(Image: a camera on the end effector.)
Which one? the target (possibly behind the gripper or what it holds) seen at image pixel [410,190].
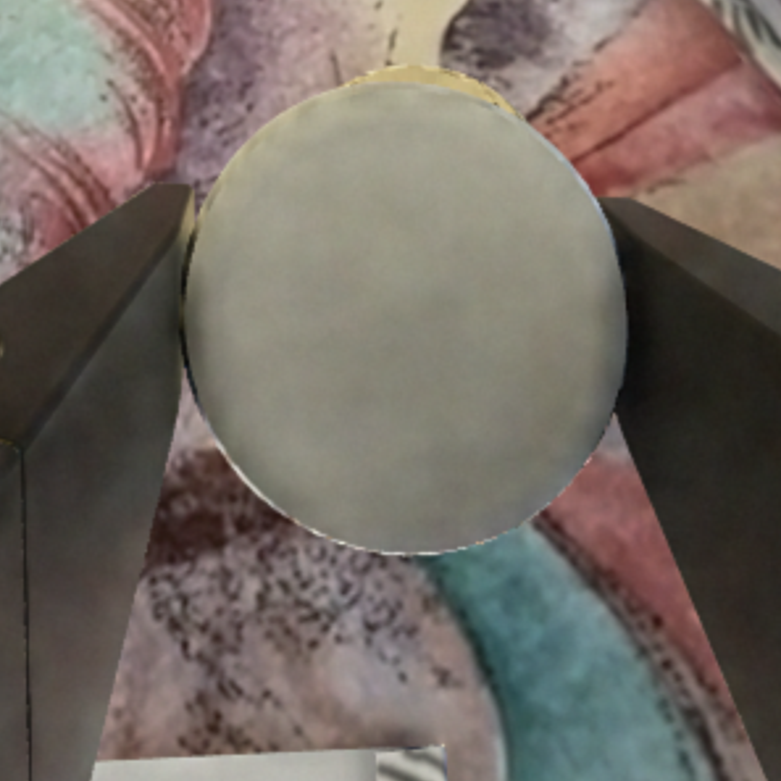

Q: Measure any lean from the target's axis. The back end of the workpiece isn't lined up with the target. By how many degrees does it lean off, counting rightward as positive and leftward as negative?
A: +10°

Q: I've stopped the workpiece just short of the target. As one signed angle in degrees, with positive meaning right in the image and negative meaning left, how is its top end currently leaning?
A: 10°

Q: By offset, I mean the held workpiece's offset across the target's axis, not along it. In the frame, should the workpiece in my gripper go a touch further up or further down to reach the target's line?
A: up

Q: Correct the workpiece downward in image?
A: No

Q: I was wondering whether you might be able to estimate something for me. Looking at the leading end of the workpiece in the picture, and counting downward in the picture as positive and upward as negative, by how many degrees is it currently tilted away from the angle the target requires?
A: -15°
